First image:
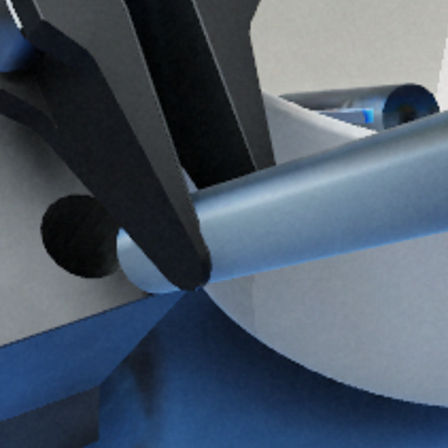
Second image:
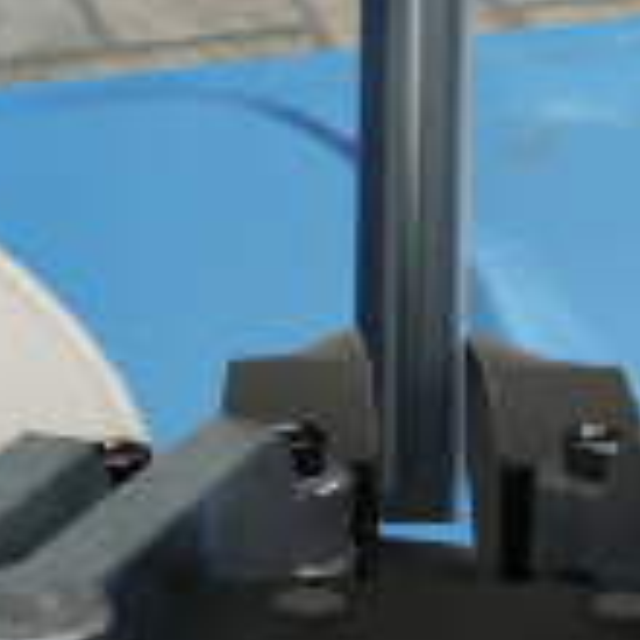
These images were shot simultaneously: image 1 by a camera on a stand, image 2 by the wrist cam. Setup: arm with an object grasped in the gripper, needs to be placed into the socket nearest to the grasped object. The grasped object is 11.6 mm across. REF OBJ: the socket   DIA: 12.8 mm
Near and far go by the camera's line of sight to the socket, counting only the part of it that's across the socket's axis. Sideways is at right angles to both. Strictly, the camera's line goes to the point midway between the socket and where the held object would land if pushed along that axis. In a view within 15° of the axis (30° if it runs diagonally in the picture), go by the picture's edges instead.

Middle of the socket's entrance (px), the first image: (85, 235)
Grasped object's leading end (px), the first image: (153, 250)
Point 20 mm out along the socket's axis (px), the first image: (134, 165)
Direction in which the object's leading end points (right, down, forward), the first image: [-0.39, 0.23, 0.89]
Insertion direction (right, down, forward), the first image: [-0.19, 0.51, 0.84]
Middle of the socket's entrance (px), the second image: (471, 585)
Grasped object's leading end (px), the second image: (408, 520)
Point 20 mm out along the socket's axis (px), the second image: (501, 394)
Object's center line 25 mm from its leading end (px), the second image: (411, 273)
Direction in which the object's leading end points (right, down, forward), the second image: [-0.02, 0.99, -0.10]
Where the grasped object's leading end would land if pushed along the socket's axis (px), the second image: (403, 554)
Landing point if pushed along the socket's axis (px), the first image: (144, 261)
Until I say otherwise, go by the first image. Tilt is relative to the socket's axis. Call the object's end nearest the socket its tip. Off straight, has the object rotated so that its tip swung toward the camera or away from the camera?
Away from the camera
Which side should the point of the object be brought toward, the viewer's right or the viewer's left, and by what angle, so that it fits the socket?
The viewer's right, 19°
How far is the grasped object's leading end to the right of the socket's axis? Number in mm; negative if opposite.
8.5
